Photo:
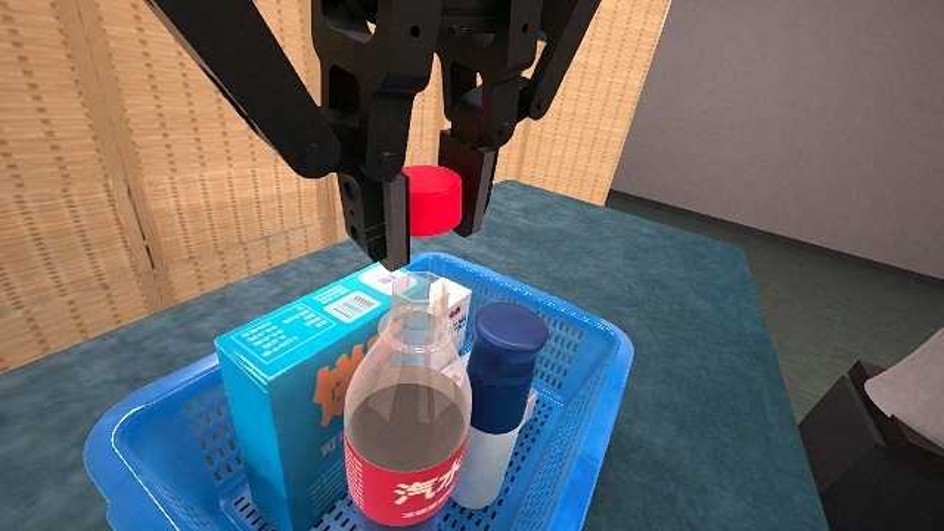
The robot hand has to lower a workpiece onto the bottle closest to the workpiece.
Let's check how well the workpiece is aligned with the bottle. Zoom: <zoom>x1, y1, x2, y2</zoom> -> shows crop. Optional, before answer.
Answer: <zoom>290, 110, 490, 310</zoom>
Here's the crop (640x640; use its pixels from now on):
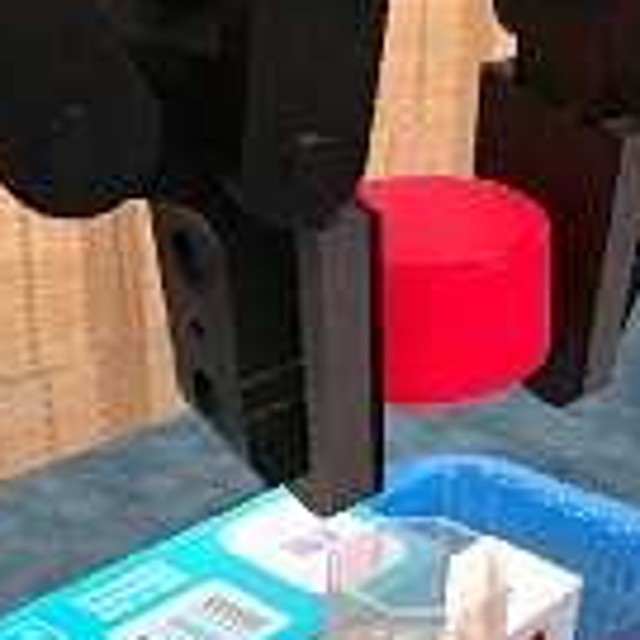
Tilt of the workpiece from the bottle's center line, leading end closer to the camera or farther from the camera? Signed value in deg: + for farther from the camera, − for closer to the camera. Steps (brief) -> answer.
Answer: If it were straight, the workpiece would be seen about 68° from end-on
It's seen about 63° from end-on
Its back end leans 68 - 63 = 5° closer to the camera, so its leading end points farther from the camera
Final answer: 5
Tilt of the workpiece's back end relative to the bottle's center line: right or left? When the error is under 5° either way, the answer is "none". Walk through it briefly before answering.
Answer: Leading end at [425, 350]
10 mm back along its center line: [420, 270]
If it were straight, that would be at [432, 268]
The difference has a component of 12.4 px left
At about 8.91 px/mm, that's 12.4 / 8.91 = 1.4 mm
Its back end leans asin(1.4 / 10) = 8° that way, so its leading end points right
Final answer: Left
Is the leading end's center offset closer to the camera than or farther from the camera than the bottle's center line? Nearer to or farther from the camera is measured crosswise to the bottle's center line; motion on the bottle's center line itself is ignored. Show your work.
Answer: Leading end at [425, 350], bottle at [419, 562]
Gap along the axis ≈ 27.2 mm
Pushed straight on, it lands at [408, 545]
Its miss has a component of 15.7 px farther from the camera
Scale that way ≈ 4.17 px/mm
Offset = 15.7 / 4.17 = 3.8 mm
Final answer: Farther
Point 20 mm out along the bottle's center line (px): [433, 420]
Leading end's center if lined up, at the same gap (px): [438, 364]
